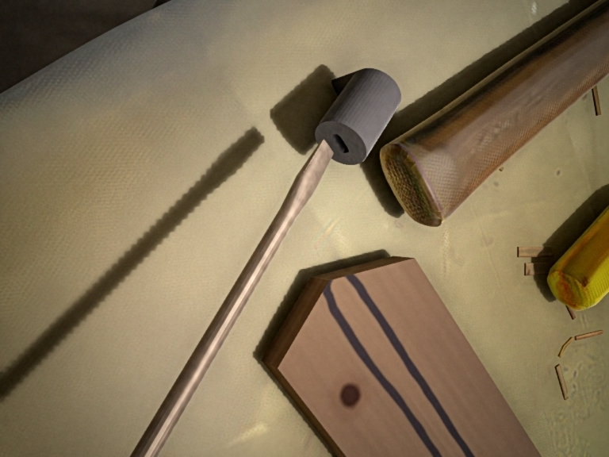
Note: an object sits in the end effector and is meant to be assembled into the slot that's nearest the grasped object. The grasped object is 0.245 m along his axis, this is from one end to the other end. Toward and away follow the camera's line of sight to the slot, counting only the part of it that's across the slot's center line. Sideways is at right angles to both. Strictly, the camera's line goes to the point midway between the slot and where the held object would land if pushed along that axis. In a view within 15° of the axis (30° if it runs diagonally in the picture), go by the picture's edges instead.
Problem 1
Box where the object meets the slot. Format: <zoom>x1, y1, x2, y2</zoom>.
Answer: <zoom>240, 70, 390, 220</zoom>
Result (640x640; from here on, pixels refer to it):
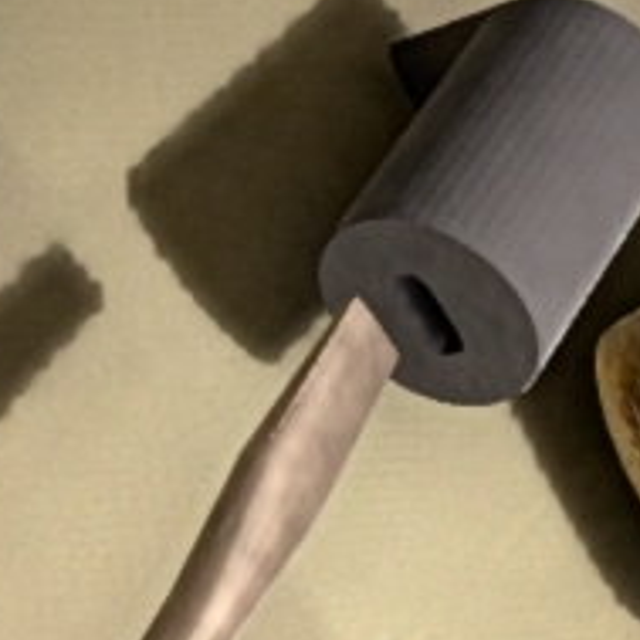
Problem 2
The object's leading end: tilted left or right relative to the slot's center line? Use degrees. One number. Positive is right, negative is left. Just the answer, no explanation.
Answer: -3
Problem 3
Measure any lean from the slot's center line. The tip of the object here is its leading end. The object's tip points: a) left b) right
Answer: a
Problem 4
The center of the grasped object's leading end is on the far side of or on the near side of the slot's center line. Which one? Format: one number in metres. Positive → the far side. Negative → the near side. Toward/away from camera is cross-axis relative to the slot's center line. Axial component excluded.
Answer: -0.0069
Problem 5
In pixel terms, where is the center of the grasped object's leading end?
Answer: (373, 327)
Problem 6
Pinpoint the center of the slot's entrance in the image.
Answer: (427, 315)
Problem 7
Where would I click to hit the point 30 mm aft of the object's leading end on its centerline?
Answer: (212, 598)
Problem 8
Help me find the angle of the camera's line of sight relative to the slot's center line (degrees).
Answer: 51°
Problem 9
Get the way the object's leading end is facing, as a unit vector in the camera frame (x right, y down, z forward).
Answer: [0.42, -0.74, 0.52]
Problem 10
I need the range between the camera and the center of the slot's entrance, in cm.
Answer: 23.6 cm
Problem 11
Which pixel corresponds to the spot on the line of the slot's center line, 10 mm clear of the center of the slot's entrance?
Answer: (374, 394)
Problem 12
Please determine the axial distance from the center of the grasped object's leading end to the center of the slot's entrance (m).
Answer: 0.0097 m
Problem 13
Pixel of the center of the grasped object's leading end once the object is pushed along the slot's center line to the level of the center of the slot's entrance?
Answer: (426, 250)
